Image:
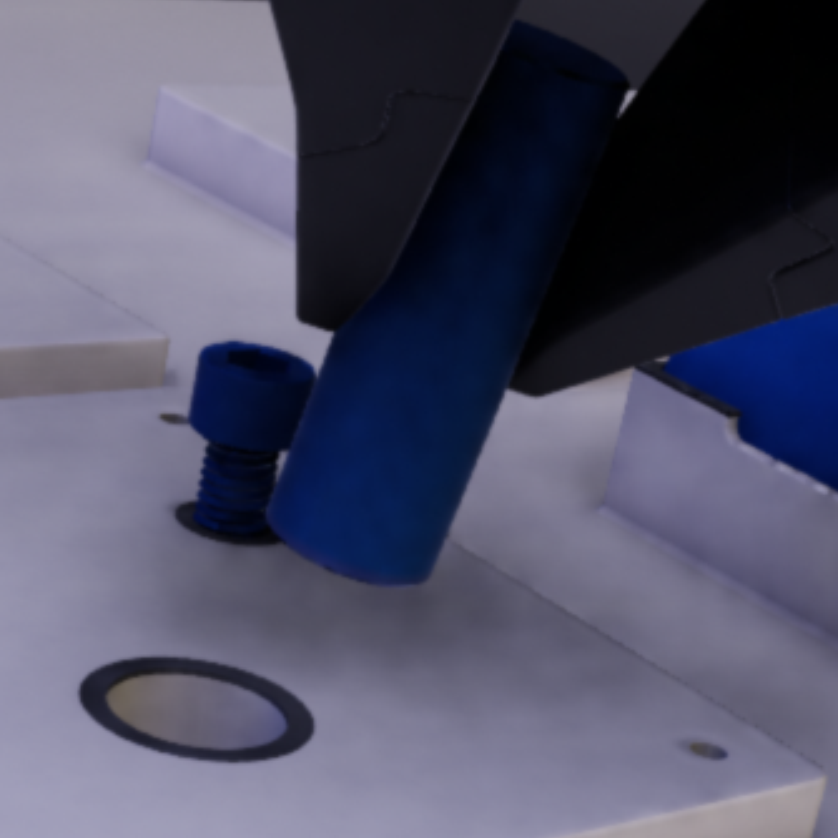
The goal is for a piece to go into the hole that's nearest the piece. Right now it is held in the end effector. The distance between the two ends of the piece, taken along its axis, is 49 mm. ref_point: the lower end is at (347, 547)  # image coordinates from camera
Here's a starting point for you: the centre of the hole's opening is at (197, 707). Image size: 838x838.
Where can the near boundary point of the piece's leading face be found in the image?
(343, 578)
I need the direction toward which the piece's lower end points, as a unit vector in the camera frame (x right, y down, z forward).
[-0.37, 0.87, 0.33]
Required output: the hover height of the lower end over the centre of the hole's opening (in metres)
0.0188
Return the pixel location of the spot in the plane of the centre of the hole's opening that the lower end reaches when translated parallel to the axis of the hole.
(311, 731)
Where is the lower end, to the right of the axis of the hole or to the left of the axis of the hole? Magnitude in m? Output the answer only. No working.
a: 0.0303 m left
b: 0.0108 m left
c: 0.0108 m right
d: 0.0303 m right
c
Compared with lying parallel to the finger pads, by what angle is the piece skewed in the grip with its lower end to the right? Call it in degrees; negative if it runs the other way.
0
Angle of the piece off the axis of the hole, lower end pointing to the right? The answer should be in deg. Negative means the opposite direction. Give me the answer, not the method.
-10
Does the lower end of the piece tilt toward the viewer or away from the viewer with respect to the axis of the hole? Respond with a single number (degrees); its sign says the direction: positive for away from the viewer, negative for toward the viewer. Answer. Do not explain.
-1
